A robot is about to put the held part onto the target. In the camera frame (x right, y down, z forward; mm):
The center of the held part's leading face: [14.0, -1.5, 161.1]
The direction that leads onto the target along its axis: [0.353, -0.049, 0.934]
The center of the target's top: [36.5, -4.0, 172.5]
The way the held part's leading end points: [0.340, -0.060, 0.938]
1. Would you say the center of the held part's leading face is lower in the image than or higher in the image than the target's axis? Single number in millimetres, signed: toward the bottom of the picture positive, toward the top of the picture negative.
1.9
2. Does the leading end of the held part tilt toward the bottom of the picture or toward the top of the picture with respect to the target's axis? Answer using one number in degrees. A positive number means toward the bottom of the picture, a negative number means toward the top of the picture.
-1
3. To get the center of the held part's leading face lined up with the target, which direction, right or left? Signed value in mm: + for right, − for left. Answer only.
17.0
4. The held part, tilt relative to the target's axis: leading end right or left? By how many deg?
1° left
